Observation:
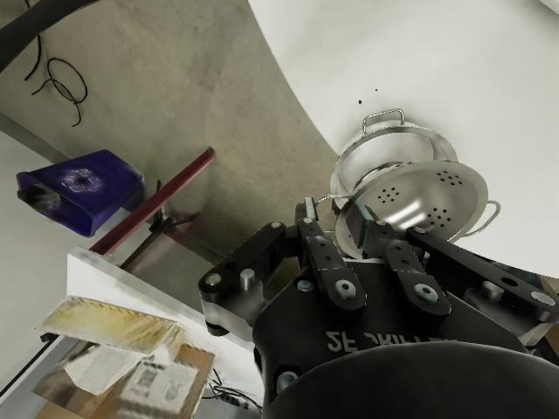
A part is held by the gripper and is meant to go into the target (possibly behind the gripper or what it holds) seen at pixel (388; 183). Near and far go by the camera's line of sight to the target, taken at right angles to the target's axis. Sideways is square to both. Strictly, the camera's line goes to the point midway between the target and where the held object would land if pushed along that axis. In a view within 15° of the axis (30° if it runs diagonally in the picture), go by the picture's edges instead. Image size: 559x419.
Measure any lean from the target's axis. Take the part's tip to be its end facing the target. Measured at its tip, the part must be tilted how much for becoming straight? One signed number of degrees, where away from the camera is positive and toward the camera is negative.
+8°
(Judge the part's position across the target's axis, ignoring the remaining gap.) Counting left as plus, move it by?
-4 mm
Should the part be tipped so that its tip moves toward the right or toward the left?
Its tip should move toward the right.
